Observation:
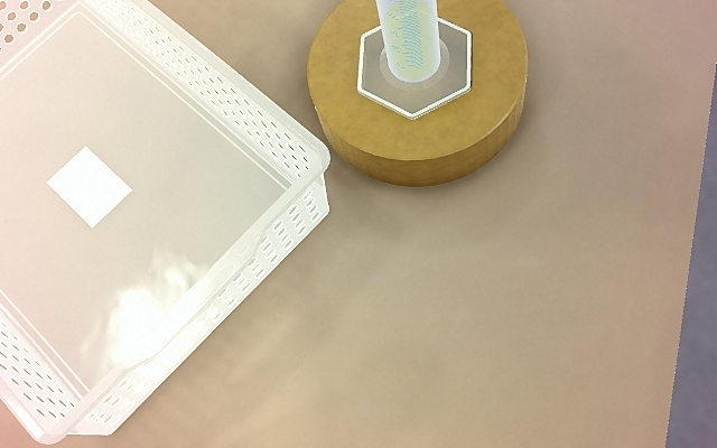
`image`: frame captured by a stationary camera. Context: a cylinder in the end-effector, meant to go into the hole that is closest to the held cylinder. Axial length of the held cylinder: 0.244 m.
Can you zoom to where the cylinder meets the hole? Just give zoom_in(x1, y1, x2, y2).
zoom_in(290, 0, 490, 200)
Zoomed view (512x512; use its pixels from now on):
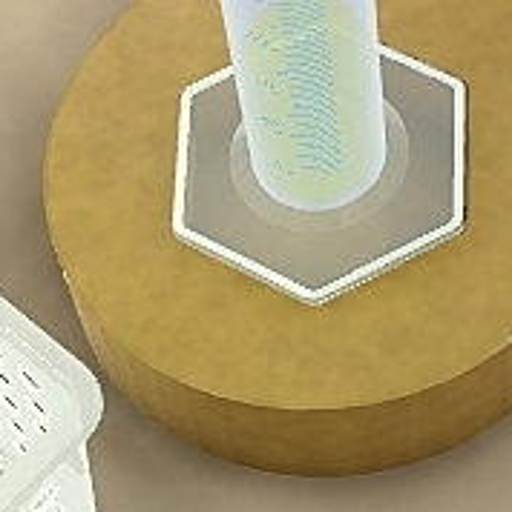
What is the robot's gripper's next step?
Move the cylinder 0.06 cm right and 0.54 cm away from the camera. Then guide it straight in.
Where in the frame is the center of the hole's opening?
(321, 155)
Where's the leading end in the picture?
(320, 163)
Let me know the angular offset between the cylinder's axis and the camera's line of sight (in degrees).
32.9°
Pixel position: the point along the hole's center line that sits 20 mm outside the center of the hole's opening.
(316, 107)
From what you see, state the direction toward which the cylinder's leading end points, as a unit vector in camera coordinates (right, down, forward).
[0.14, 0.36, 0.92]
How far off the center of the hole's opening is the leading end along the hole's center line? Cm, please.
0.47 cm
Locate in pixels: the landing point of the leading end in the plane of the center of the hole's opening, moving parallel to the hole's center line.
(321, 174)
